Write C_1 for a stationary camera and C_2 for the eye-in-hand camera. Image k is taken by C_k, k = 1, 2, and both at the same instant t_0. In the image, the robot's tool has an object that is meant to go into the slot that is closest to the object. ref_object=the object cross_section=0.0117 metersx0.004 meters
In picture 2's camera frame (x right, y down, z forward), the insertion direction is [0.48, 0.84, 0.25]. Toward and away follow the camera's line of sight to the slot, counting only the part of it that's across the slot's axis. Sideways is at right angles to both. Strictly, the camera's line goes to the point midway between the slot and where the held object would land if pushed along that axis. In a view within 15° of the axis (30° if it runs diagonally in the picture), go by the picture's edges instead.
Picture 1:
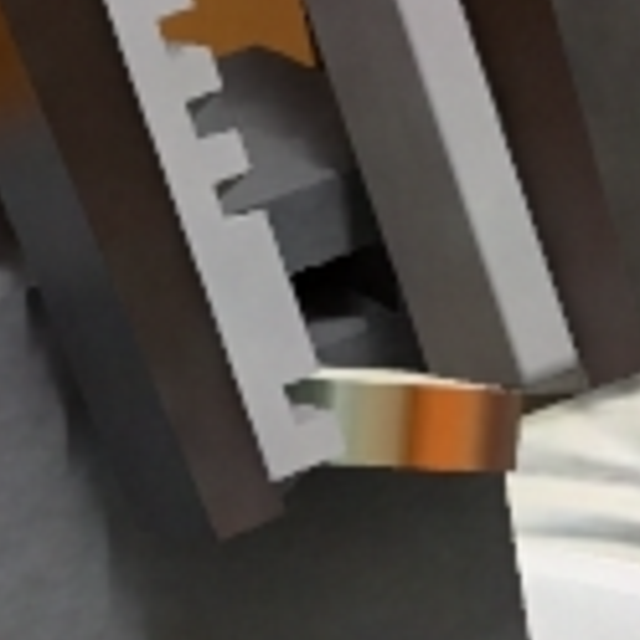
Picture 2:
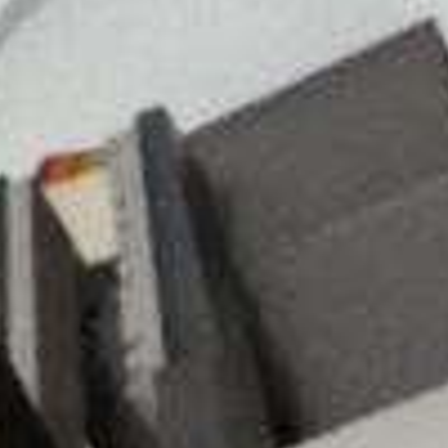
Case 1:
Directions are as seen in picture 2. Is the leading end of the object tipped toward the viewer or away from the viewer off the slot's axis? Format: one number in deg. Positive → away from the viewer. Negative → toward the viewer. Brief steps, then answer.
If it were straight, the object would be seen about 73° from end-on
It's seen about 56° from end-on
Its back end leans 73 - 56 = 17° toward the viewer, so its leading end points away from the viewer
=> 17

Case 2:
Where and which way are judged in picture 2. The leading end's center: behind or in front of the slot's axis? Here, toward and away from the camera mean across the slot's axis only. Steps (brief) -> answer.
Picture 2: leading end at (131,250), slot at (127,296)
Picture 1: leading end at (304,403), slot at (295,315)
Let g be the gap along the axis, d the offset away from picture 2's camera, and s the offset to the right in picture 2
s ≈ 3.0 mm
In picture 2 it looks 4.5 mm out along the axis: 0.95 g + 0.31 d = 4.5
In picture 1 it looks 2.8 mm out along the axis: 0.56 g + 0.74 d - 0.38 s = 2.8
Solving: g = 4.0 mm, d = 2.3 mm
=> Behind

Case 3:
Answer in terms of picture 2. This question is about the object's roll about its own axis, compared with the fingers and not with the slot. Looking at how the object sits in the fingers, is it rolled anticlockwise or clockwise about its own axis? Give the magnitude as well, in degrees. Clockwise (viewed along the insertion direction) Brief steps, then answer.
Across its leading end, its midline runs from (90,255) to (173,246)
Square in the fingers, that would run from (86,267) to (176,233)
So it's rolled about 23° clockwise
=> Clockwise, 23 deg

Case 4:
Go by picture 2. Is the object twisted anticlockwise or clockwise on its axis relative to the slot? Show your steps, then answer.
Across its leading end, its midline runs from (90,255) to (173,246)
Matched to the slot, that would run from (86,267) to (176,233)
So it's rolled about 23° clockwise
=> Clockwise

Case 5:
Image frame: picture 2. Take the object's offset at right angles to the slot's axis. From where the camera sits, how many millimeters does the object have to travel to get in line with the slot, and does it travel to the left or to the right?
3.0 mm, to the left

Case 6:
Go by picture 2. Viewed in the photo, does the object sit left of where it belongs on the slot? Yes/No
No
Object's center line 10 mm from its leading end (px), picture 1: (376,418)
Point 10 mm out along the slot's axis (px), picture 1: (390,371)
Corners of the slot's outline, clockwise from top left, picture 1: (185,314), (387,237), (400,316), (202,393)
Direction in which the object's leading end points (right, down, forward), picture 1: [-0.33, -0.08, 0.94]
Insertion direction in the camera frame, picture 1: [-0.47, -0.32, 0.83]
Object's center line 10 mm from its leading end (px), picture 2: (95,188)
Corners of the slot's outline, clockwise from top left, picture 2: (84,309), (176,267), (172,283), (79,325)
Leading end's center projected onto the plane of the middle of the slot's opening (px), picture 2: (147,278)
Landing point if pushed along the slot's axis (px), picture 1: (269,380)

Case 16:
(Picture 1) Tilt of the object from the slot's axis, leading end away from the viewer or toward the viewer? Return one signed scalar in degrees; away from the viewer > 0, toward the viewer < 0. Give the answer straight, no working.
15

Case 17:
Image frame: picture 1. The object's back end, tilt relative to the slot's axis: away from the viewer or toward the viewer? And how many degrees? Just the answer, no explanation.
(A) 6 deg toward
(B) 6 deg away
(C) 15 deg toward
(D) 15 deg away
C

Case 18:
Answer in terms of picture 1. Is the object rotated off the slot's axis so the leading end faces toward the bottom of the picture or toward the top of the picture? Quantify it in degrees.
Down, 8 deg
